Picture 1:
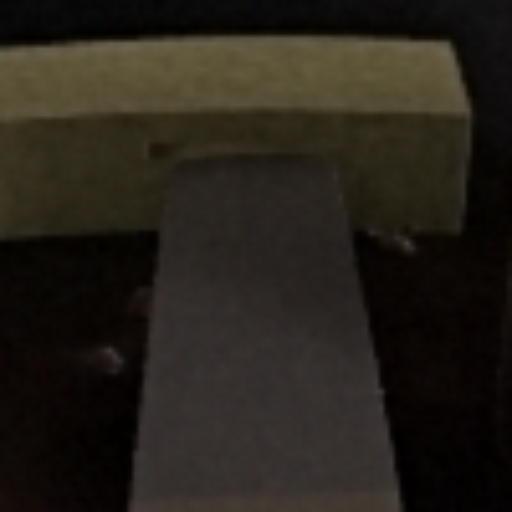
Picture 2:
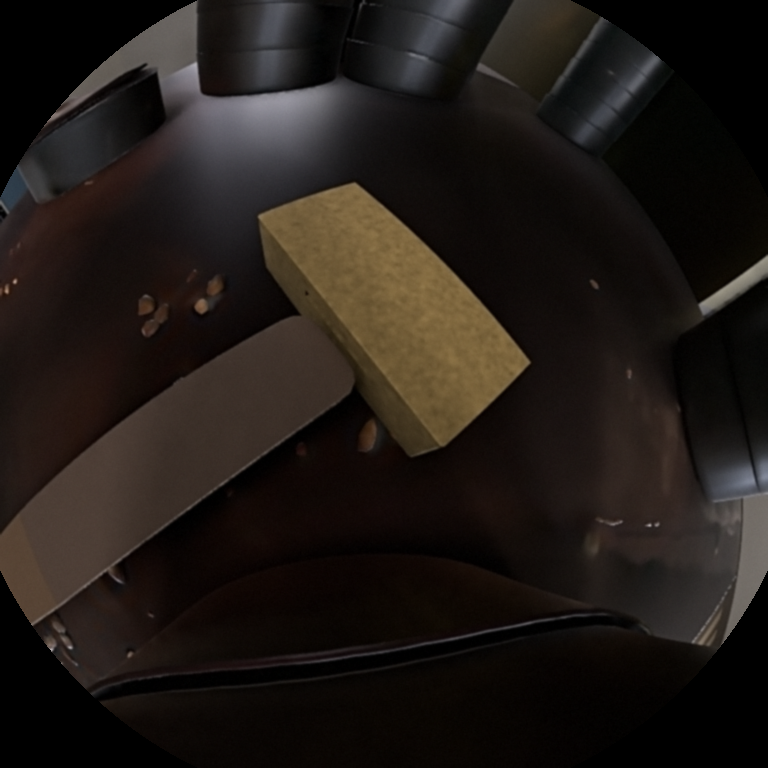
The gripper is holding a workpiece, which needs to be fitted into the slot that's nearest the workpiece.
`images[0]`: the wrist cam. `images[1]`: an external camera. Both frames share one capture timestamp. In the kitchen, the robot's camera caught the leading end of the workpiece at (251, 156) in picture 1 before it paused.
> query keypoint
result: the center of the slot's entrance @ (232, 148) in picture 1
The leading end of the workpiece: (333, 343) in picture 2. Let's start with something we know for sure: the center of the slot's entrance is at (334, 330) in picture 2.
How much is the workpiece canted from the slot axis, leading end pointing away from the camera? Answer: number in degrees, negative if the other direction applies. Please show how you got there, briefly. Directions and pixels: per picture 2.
If it were straight, the workpiece would be seen about 73° from end-on
It's seen about 68° from end-on
Its rear end leans 73 - 68 = 5° nearer to the camera, so its leading end points further from the camera
Answer: 5
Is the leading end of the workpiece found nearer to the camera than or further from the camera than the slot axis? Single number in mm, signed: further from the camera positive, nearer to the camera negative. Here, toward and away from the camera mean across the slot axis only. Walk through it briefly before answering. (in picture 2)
Picture 2: leading end at (333, 343), slot at (334, 330)
Picture 1: leading end at (251, 156), slot at (232, 148)
Let g be the gap along the axis, d the offset away from picture 2's camera, and s the offset downward in picture 2
s ≈ 3.2 mm
In picture 2 it looks 2.0 mm out along the axis: 0.95 g + 0.31 d - 0.01 s = 2.0
In picture 1 it looks 1.4 mm out along the axis: 0.42 g + 0.86 d + 0.3 s = 1.4
Solving: g = 2.3 mm, d = -0.6 mm
Answer: -0.6
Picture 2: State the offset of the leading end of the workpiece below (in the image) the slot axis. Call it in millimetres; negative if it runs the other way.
3.2
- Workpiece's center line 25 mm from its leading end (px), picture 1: (253, 206)
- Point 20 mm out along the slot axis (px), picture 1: (231, 195)
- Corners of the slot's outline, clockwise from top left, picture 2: (305, 289), (368, 370), (366, 374), (305, 296)
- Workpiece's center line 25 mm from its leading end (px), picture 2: (253, 393)
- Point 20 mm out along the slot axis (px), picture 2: (271, 368)
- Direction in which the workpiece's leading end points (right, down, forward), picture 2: [0.73, -0.52, 0.44]
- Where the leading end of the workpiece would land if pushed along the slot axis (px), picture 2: (340, 339)
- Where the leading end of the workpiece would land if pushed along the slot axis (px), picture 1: (251, 151)
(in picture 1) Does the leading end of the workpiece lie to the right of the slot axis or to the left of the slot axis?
Right
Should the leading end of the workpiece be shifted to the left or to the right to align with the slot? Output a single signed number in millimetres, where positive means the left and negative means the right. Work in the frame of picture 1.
3.2
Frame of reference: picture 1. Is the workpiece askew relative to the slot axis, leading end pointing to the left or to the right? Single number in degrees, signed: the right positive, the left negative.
-1
